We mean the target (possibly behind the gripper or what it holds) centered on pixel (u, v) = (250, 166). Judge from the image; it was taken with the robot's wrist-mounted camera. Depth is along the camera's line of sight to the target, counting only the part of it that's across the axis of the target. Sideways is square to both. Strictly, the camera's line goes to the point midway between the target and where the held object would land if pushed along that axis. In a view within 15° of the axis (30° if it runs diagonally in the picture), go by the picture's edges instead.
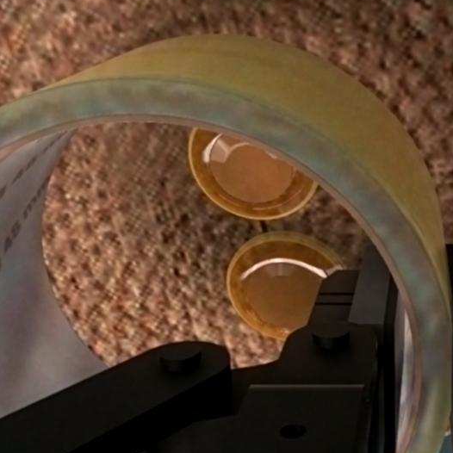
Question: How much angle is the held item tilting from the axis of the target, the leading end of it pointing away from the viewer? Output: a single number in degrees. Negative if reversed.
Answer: 12
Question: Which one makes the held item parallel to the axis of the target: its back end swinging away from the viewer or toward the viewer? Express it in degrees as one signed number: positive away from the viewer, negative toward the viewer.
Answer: 12
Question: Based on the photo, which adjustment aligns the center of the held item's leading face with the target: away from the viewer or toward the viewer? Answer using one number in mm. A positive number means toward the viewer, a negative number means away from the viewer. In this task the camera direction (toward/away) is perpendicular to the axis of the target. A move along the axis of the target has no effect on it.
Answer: 9.6
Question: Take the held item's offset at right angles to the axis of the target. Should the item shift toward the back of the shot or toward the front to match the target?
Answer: Toward the front
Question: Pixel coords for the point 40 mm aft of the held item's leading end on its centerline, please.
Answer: (179, 334)
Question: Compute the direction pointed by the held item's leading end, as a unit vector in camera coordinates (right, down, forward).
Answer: [-0.03, -0.25, 0.97]
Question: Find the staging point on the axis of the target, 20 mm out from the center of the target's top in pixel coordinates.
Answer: (222, 209)
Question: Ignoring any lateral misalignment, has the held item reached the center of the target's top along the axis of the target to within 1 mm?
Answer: No
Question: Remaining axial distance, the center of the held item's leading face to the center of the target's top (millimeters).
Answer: 16.6 mm
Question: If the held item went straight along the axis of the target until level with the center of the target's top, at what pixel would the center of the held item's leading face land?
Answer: (252, 210)
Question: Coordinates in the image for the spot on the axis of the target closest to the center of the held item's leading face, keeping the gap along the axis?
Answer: (227, 201)
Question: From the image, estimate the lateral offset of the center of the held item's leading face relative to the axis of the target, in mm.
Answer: 11.0 mm
